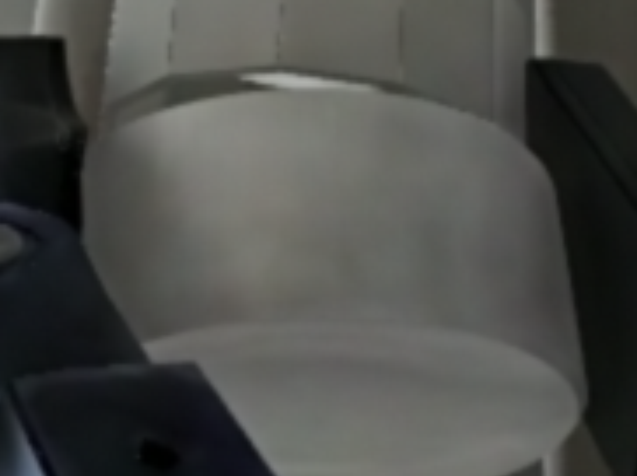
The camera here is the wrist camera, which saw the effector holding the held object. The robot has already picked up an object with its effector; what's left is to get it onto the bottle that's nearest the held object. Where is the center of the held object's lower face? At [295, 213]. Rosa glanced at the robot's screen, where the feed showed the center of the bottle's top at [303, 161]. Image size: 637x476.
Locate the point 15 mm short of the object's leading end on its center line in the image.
[309, 379]

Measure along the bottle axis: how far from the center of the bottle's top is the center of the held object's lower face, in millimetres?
5 mm

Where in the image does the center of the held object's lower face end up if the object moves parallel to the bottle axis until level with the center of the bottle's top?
[299, 160]

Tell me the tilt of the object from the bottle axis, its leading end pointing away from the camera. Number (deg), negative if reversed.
6

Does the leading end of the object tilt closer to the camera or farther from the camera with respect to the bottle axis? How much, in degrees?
farther, 6 degrees

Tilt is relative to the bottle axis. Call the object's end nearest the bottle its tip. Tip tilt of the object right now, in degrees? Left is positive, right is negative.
+8°

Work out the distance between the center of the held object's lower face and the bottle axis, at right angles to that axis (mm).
0 mm
